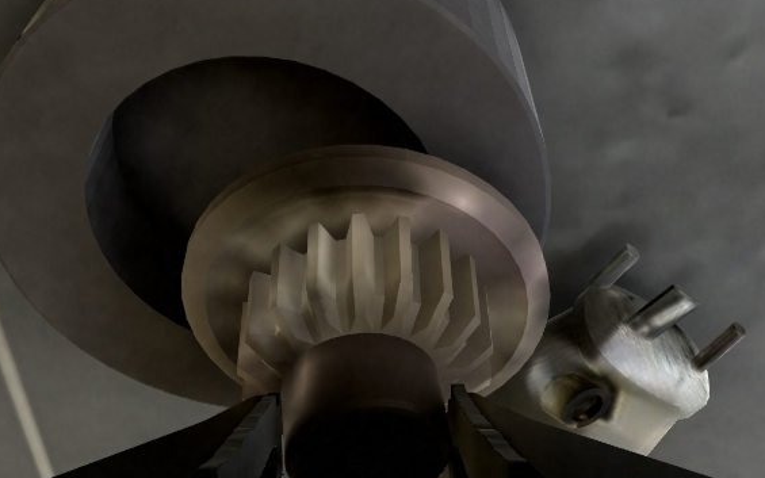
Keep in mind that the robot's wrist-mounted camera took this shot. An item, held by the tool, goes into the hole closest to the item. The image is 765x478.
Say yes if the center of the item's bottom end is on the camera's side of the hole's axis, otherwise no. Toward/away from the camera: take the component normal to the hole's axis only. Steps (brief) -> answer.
Leading end at [368, 288], hole at [269, 220]
Gap along the axis ≈ 16.5 mm
Pushed straight in, it lands at [369, 242]
Its miss has a component of 13.8 px away from the camera
Scale that way ≈ 3.41 px/mm
Offset = 13.8 / 3.41 = 4.0 mm
Final answer: No

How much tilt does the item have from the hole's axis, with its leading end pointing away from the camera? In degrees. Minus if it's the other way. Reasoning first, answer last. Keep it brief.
Leading end at [368, 288]
30 mm back along its center line: [366, 394]
If it were straight, that would be at [366, 388]
The difference has a component of 6.5 px away from the camera
At about 3.57 px/mm, that's 6.5 / 3.57 = 1.8 mm
Its back end leans asin(1.8 / 30) = 3° that way, so its leading end points towards the camera
Final answer: -3
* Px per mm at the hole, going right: 4.4
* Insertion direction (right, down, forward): [-0.04, -0.59, 0.81]
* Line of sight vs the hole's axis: 37°
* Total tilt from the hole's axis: 4°
